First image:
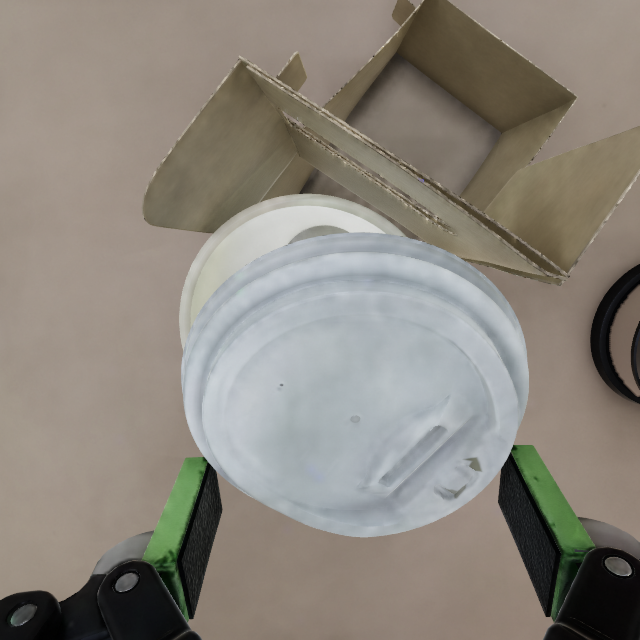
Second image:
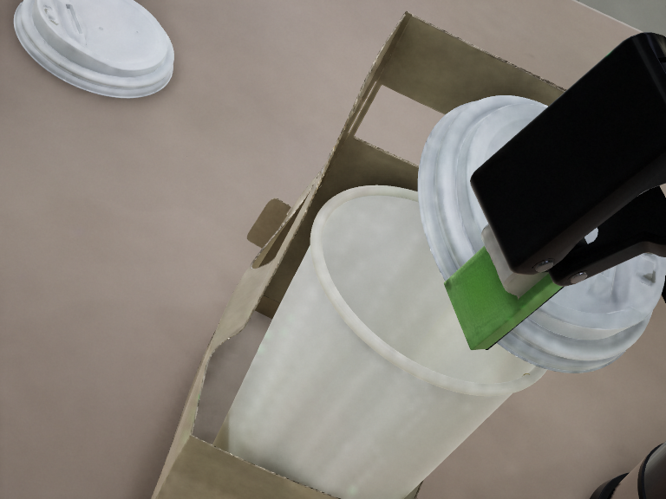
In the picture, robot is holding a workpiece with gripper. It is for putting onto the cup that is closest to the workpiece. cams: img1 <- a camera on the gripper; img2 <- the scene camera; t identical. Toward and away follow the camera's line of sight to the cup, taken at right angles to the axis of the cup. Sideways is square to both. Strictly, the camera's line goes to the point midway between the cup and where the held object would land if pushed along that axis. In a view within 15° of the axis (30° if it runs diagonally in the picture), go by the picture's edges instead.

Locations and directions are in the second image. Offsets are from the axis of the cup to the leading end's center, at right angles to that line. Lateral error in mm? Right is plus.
16 mm
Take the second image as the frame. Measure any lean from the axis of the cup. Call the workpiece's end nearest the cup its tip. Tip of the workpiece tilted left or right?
Left
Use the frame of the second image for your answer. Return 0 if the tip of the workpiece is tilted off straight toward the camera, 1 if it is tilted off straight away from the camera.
1
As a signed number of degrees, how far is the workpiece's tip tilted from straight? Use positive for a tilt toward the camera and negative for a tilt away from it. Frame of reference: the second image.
-10.4°
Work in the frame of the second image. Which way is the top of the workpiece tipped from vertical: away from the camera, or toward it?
toward
